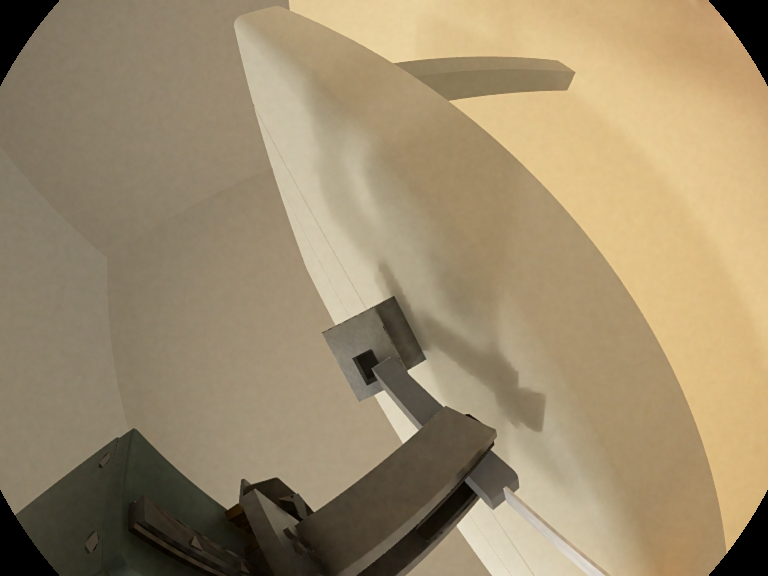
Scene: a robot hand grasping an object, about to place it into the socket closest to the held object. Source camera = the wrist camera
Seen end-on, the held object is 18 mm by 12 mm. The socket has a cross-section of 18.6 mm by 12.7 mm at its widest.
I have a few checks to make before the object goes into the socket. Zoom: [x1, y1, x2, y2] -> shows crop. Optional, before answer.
[340, 310, 480, 450]
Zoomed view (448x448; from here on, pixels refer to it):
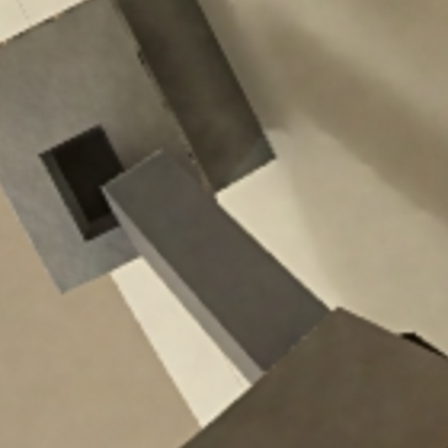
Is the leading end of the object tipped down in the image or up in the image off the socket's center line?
Up
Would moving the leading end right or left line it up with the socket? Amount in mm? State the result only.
Left, 8.9 mm
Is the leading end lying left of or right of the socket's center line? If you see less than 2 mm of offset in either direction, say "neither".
Right
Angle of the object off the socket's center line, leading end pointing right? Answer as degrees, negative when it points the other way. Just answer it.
-24
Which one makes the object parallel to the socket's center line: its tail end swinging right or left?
Left
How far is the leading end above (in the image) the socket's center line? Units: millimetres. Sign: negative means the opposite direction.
-0.6
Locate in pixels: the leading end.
(142, 193)
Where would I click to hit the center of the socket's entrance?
(92, 184)
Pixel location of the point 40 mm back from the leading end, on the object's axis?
(258, 318)
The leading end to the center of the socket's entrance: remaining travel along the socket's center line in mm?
Hard to tell when looking along the axis: about 0 to 13 mm. A side view would help.
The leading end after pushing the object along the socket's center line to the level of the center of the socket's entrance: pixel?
(141, 187)
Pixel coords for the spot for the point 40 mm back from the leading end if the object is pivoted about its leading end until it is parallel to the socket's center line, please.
(144, 260)
